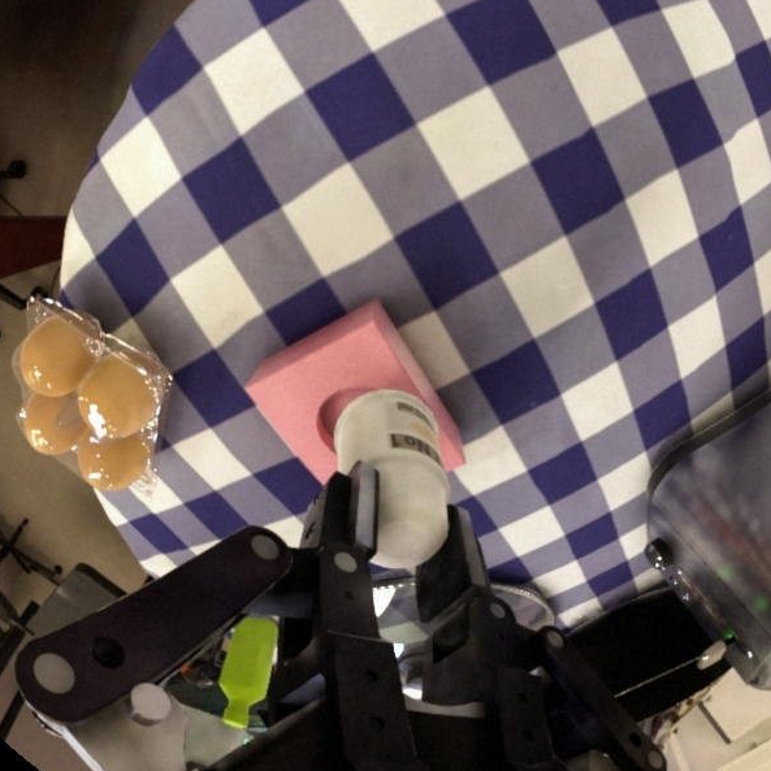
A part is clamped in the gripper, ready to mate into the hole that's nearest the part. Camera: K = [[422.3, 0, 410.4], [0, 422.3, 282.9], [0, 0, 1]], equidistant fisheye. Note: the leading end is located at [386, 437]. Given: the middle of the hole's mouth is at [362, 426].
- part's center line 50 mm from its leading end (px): [395, 500]
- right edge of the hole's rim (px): [410, 431]
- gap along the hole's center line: 24 mm
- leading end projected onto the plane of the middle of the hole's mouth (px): [387, 408]
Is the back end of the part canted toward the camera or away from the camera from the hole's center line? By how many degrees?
toward, 11°
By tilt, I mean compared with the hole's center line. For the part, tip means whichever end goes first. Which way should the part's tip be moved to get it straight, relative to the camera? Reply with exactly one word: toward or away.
toward
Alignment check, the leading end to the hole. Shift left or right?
left
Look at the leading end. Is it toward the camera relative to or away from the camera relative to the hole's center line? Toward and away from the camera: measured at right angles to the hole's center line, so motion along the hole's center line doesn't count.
toward
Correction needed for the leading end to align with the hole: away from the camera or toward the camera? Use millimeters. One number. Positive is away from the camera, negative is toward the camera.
13
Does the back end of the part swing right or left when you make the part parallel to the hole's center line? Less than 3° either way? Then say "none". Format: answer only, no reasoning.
left
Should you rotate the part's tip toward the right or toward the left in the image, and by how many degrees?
Toward the right, 4°
